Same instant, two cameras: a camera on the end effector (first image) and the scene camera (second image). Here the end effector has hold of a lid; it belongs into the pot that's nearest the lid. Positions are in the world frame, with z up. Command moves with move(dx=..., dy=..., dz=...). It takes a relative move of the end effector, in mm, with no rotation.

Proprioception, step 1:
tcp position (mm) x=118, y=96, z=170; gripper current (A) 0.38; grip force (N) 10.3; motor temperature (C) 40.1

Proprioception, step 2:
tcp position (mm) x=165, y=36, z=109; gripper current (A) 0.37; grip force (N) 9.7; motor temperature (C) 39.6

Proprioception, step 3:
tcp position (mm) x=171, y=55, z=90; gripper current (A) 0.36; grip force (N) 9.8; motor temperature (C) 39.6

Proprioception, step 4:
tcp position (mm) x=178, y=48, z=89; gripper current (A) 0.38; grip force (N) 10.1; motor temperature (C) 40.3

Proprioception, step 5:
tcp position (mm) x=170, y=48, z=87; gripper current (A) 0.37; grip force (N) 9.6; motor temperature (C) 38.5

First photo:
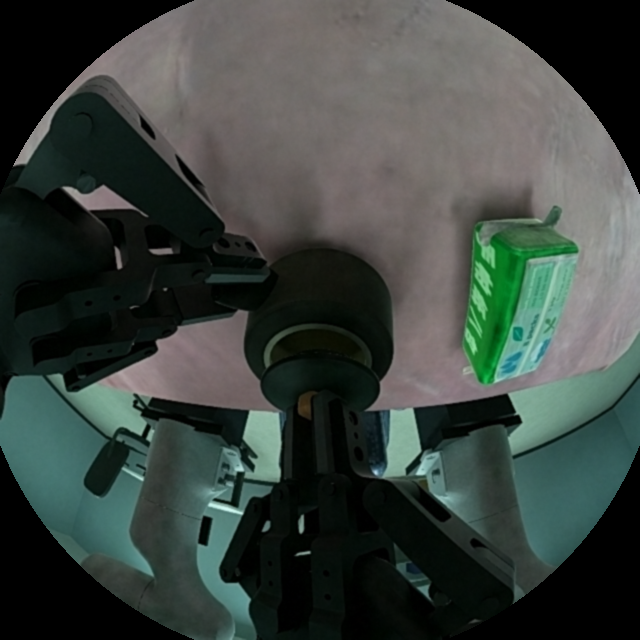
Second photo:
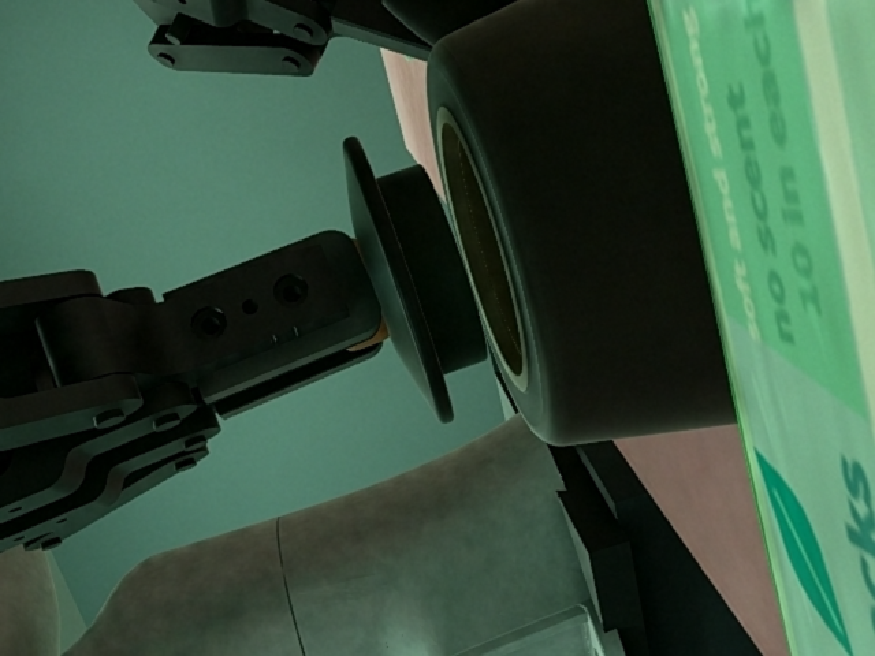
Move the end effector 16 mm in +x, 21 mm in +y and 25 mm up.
move(dx=16, dy=21, dz=25)
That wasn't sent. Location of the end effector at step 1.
x=118, y=96, z=170
